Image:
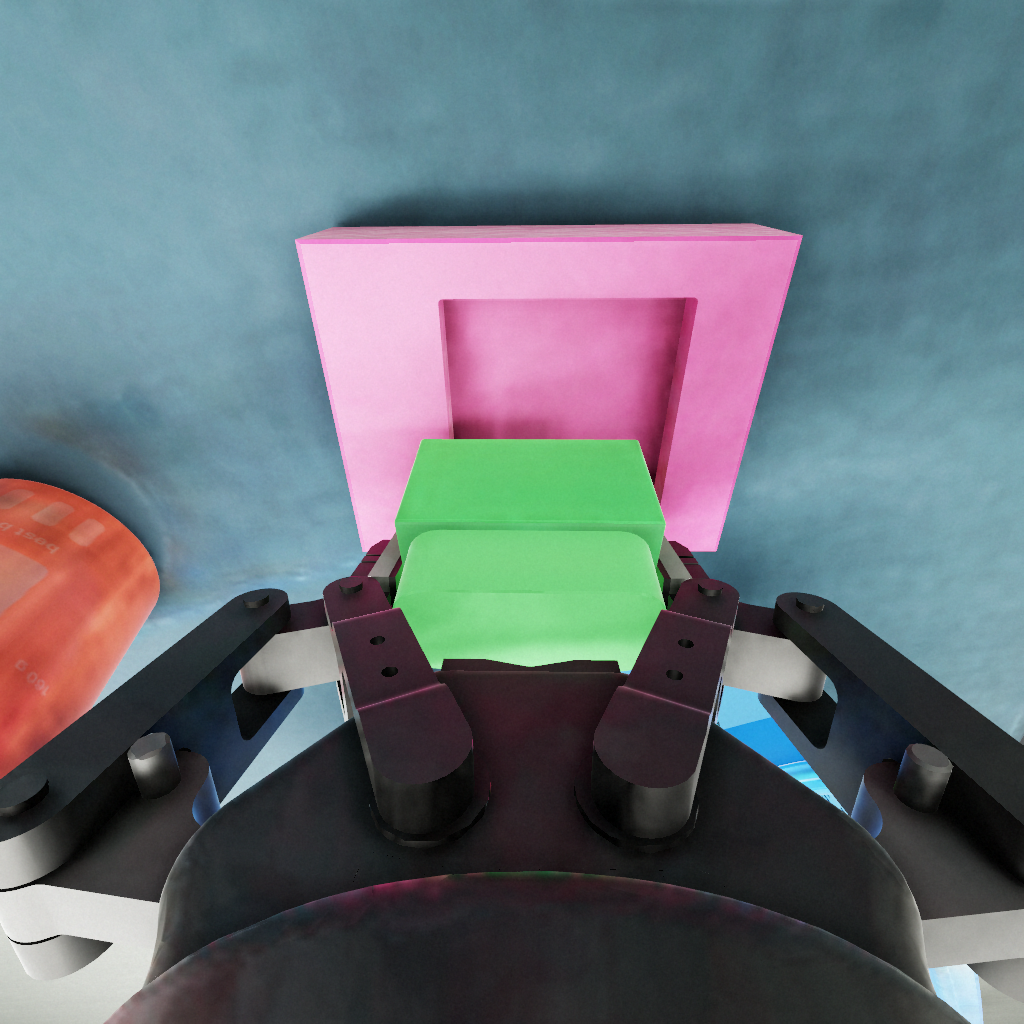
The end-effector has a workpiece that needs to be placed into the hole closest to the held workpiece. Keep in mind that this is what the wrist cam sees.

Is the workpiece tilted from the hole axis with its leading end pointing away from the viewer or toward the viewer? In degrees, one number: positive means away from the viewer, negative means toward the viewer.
-4
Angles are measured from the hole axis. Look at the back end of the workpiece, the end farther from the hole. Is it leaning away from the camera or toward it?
Away
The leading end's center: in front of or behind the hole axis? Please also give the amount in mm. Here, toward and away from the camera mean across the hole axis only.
behind, 31.7 mm
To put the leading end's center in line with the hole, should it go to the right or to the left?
right
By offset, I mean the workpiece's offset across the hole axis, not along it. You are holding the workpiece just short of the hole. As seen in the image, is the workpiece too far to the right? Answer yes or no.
No
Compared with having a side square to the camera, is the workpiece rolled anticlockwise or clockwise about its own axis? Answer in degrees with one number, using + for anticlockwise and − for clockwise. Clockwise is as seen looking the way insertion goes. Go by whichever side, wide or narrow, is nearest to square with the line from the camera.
0
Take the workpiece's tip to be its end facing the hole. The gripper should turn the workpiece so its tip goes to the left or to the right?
So the tip goes to the left.
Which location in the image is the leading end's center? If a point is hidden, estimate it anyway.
(528, 523)
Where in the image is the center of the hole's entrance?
(561, 419)
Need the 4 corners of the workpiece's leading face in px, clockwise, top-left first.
(420, 439), (639, 439), (614, 591), (441, 589)
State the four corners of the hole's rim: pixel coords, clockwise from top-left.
(437, 299), (698, 297), (659, 512), (455, 513)
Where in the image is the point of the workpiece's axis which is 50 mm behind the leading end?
(528, 653)
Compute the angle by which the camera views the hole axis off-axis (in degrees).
24°
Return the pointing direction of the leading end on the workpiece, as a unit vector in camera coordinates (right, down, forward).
[0.03, -0.61, 0.79]
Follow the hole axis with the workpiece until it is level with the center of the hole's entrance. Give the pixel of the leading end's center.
(527, 511)
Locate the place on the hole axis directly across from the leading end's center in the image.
(563, 429)
